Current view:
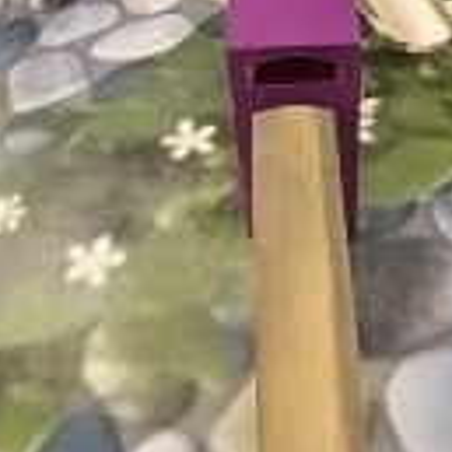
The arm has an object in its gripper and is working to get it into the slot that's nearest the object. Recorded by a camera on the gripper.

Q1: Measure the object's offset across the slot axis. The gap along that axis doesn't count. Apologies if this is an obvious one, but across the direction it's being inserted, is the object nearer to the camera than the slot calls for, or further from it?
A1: further
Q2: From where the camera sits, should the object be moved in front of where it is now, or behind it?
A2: in front
